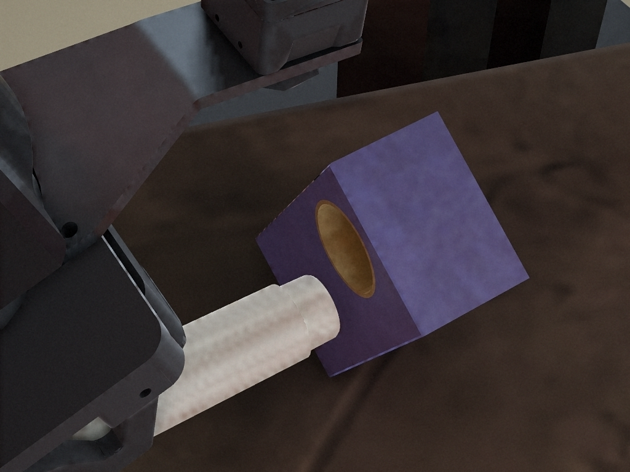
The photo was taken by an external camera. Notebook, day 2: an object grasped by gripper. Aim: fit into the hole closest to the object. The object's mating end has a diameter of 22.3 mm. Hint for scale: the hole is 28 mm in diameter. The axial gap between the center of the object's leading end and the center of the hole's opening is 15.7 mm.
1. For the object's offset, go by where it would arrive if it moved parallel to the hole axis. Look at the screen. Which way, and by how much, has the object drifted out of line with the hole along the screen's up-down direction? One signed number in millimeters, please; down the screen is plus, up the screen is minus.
+10.9 mm
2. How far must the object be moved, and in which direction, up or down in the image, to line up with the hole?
10.9 mm up
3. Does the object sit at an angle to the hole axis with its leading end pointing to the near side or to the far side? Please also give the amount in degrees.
far side, 2°
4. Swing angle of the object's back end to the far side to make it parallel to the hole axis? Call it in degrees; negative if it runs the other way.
2
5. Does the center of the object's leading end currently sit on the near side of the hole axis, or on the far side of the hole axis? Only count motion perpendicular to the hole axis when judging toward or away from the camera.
near side
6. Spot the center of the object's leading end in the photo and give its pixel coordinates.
[322, 305]
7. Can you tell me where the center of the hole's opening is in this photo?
[344, 249]
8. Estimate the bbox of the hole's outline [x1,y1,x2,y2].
[317, 204, 372, 293]
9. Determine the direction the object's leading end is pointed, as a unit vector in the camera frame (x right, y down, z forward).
[0.84, -0.39, 0.37]
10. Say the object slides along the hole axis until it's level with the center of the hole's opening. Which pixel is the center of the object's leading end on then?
[369, 280]
